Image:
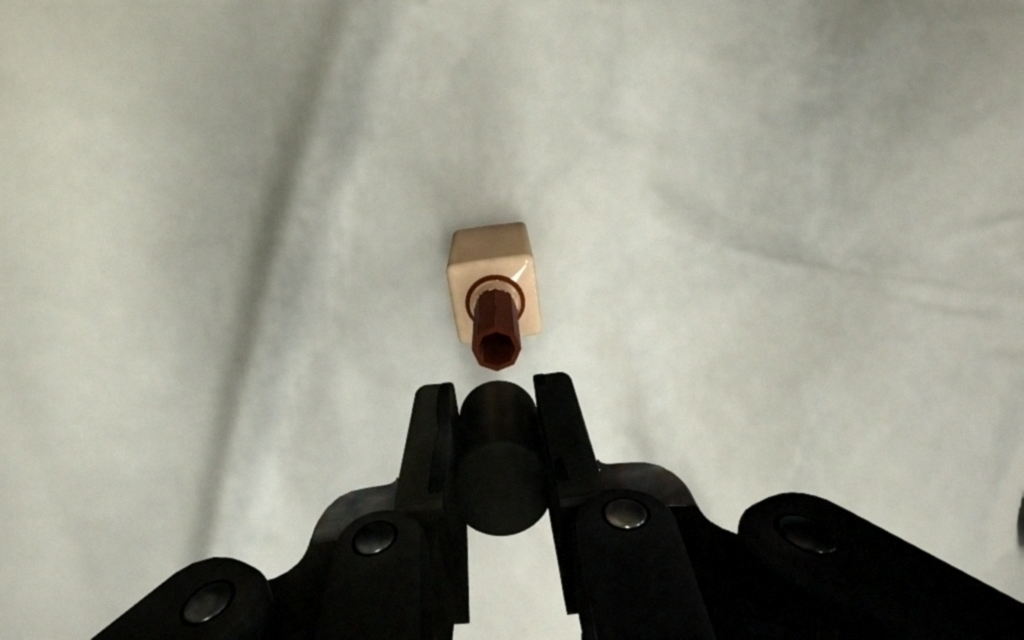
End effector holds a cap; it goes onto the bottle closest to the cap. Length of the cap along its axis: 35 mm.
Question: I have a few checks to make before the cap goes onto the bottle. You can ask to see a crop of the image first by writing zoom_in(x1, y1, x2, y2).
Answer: zoom_in(330, 240, 720, 630)
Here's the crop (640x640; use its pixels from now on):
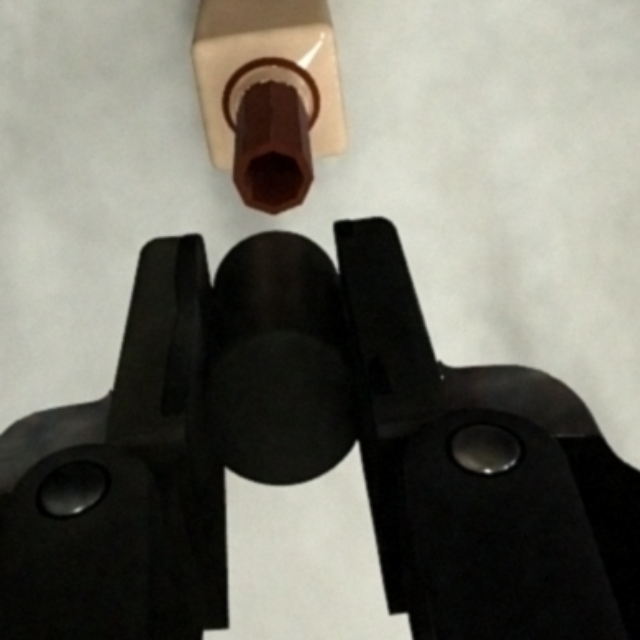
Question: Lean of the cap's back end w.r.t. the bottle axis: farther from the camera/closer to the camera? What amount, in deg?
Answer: 13 deg closer
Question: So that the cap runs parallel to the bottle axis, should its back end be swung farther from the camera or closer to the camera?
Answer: farther
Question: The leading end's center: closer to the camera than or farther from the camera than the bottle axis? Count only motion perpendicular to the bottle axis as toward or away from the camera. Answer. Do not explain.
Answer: farther
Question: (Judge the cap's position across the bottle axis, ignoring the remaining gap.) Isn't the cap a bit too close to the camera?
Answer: No
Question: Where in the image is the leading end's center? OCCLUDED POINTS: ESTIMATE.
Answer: (276, 291)
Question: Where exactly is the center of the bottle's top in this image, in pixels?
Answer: (273, 179)
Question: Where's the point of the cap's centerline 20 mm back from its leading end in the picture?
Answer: (279, 351)
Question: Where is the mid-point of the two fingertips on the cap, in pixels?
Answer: (275, 297)
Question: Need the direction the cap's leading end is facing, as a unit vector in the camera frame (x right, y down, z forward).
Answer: [-0.03, -0.18, 0.98]
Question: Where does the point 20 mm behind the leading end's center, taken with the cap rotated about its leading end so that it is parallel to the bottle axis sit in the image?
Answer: (279, 386)
